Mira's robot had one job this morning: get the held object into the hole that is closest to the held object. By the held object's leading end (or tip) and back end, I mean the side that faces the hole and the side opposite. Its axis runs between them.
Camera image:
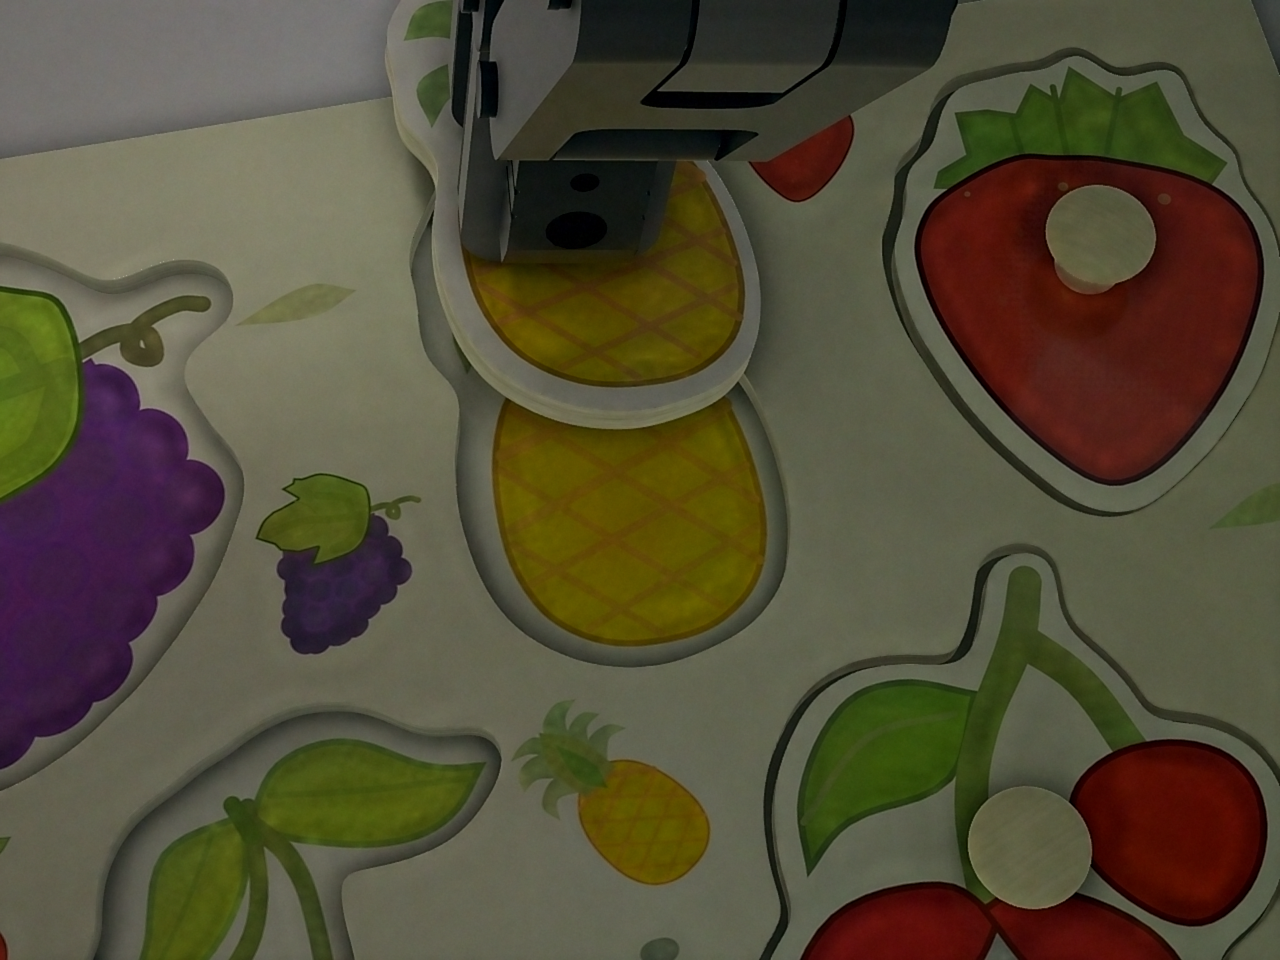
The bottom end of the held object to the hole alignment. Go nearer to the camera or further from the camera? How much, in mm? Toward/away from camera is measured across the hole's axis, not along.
20 mm nearer
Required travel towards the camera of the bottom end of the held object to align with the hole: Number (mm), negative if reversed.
20
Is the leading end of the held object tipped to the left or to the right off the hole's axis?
left
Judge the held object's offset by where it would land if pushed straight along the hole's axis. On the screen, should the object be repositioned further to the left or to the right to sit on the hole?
It should be repositioned further to the right.
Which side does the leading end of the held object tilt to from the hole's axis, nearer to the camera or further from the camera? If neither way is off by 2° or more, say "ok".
nearer
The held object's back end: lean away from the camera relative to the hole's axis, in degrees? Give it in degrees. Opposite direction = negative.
8.1
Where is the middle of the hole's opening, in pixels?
(598, 391)
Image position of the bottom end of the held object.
(577, 187)
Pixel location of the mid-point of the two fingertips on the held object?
(554, 129)
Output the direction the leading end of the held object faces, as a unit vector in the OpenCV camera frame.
[-0.16, 0.52, 0.84]
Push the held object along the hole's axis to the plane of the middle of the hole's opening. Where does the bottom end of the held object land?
(576, 241)
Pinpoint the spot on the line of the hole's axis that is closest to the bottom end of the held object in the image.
(600, 342)
